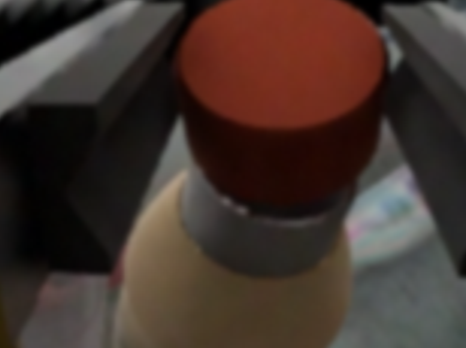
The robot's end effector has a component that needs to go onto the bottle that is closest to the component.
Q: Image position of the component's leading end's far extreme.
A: (302, 56)
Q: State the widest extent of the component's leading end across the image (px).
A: 196
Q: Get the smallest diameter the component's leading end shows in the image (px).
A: 148
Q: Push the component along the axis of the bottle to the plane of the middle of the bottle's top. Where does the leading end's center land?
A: (275, 144)
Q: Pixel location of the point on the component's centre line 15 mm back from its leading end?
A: (282, 70)
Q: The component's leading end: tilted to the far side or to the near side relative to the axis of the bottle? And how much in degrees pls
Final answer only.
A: 8° to the far side
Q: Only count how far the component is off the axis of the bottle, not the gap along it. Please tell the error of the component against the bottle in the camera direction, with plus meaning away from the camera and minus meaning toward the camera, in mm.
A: +3.8 mm
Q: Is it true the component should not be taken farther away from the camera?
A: Yes
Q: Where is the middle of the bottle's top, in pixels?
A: (278, 158)
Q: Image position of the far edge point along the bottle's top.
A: (296, 104)
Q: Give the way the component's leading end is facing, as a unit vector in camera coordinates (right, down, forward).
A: [0.03, 0.64, 0.77]
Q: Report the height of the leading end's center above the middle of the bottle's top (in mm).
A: 6.3
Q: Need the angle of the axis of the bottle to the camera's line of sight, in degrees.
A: 45
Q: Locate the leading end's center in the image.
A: (282, 122)
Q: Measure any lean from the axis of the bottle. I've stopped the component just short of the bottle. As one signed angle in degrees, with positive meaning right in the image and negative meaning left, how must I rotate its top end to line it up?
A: 12°
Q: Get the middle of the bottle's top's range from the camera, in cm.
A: 13.8 cm
